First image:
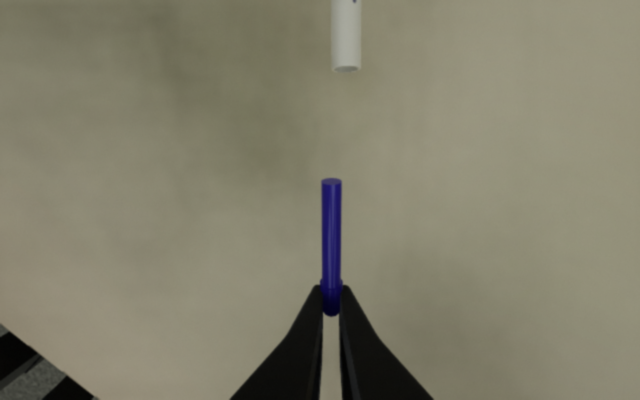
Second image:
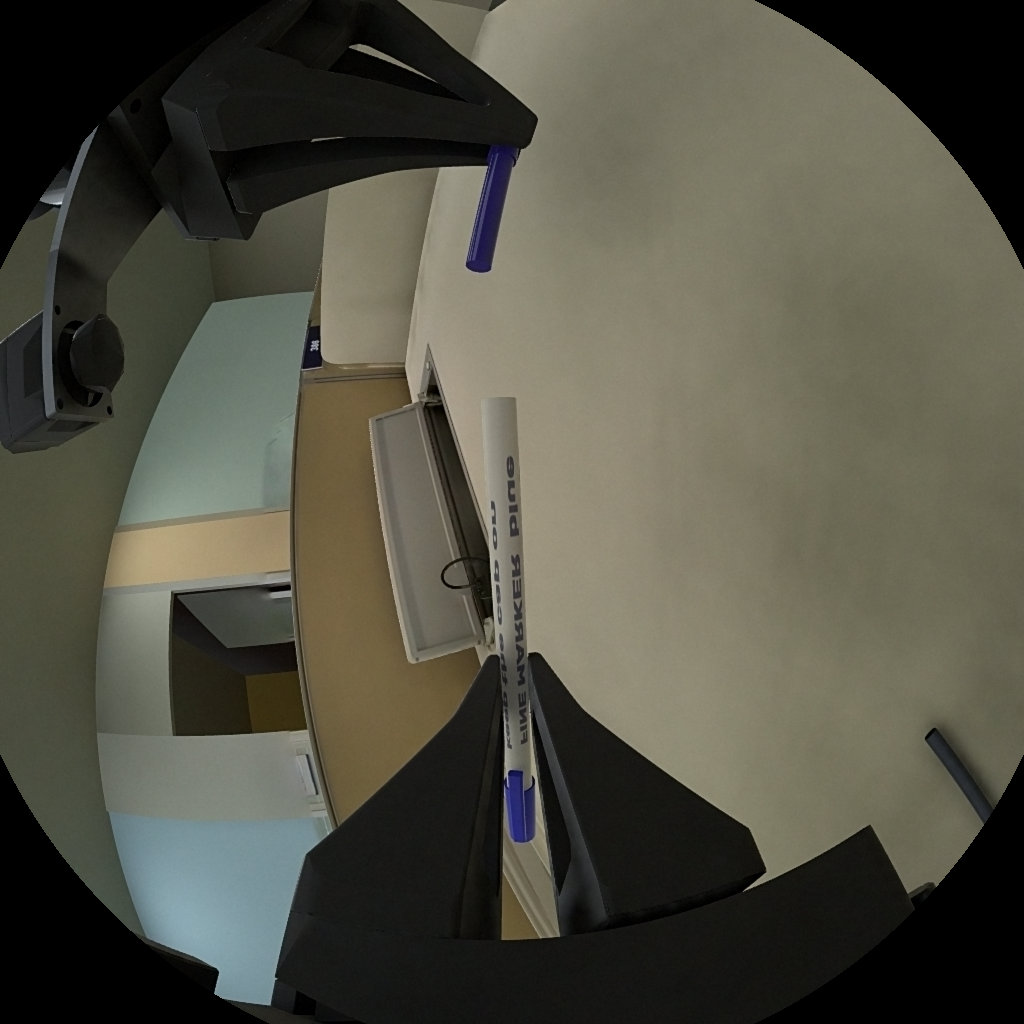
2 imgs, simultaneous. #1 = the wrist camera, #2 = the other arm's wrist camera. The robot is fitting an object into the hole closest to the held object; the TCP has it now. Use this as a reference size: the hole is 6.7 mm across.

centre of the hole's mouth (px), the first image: x=346, y=69
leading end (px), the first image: x=331, y=181
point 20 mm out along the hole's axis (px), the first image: x=345, y=141
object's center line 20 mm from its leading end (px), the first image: x=331, y=240
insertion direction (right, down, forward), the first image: [-0.02, -0.98, -0.21]
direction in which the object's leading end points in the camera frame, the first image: [-0.02, -0.92, -0.40]
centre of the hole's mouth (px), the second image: x=498, y=399
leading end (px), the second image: x=478, y=266
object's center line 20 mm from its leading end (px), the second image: x=491, y=203
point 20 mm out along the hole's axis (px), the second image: x=494, y=318
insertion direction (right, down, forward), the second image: [0.05, 0.98, 0.17]
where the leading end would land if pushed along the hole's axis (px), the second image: x=483, y=396
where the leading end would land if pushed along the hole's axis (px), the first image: x=330, y=65

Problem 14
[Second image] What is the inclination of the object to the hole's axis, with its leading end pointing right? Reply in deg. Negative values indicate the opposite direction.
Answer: -10.7

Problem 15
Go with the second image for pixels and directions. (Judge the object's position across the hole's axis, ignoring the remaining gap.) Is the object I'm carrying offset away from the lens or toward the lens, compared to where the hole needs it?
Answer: It's offset toward the lens.

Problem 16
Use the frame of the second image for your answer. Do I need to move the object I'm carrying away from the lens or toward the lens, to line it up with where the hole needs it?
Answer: I need to move it away from the lens.

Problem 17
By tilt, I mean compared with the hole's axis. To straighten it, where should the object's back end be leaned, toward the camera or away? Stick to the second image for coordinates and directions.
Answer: It should be leaned toward the camera.

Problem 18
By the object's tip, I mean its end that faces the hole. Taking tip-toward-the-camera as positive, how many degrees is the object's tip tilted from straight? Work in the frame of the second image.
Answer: 3.5 degrees

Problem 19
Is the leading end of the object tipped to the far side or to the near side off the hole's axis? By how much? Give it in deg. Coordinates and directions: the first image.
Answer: near side, 11.2 degrees

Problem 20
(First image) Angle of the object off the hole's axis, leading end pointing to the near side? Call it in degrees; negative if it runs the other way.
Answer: 11.2

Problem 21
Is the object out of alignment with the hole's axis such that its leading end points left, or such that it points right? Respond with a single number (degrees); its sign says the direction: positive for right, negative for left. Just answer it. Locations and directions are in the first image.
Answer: 0.9
